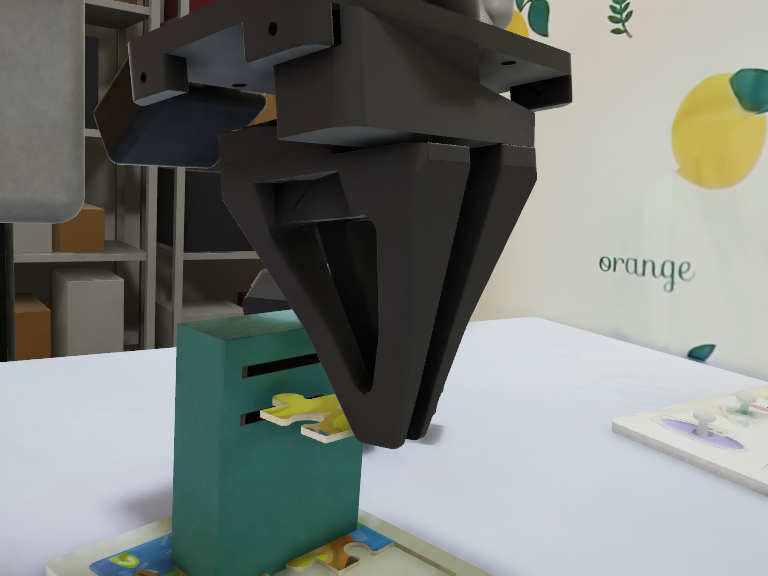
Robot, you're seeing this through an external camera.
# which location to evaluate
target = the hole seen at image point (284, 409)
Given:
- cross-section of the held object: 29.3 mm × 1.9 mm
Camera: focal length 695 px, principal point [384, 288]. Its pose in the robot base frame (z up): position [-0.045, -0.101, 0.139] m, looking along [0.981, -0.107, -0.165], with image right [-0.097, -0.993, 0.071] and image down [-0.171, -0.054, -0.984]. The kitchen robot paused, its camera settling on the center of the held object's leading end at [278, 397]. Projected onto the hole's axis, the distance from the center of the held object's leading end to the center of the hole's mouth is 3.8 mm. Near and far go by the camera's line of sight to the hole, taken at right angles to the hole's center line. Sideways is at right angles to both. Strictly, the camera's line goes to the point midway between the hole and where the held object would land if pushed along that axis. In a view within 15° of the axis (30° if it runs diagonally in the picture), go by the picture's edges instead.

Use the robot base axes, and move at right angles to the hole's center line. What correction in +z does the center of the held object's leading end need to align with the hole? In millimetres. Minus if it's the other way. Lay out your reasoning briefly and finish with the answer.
Move down in the image ≈ 2.8 mm, along [-0.32, 0.35, -0.88]
Move away from the camera ≈ 8.0 mm, along [0.59, -0.65, -0.48]
z: 2.8 × -0.88 + 8.0 × -0.48 = -6.3 mm
Final answer: -6.3

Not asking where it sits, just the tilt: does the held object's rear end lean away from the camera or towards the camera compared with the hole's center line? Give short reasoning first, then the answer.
If it were straight, the held object would be seen about 44° from end-on
It's seen about 40° from end-on
Its rear end leans 44 - 40 = 4° towards the camera, so its leading end points away from the camera
Final answer: Towards

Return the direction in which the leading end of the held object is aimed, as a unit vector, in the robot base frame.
[0.77, 0.64, -0.06]

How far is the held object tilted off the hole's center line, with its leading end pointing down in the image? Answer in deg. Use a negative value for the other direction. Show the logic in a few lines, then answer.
Leading end at [278, 397]
30 mm back along its center line: [342, 420]
If it were straight, that would be at [345, 425]
The difference has a component of 3.5 px up in the image
At about 3.58 px/mm, that's 3.5 / 3.58 = 1.0 mm
Its rear end leans asin(1.0 / 30) = 2° that way, so its leading end points down in the image
Final answer: 2

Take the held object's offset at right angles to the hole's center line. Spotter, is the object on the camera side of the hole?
Yes

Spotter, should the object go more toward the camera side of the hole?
No

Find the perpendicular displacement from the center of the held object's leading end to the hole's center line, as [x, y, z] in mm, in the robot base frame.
[3.8, -4.2, -6.3]

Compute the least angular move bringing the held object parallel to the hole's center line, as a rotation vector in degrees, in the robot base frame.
[2, -3, 2]

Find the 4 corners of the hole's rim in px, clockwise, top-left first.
[245, 414], [319, 395], [318, 405], [245, 424]

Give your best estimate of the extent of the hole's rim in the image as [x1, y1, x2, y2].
[245, 395, 319, 424]

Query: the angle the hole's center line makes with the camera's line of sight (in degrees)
44 degrees

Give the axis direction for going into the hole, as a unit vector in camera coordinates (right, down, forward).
[-0.74, -0.16, 0.66]

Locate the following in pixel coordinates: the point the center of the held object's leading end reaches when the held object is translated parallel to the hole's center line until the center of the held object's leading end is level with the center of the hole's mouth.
[271, 394]
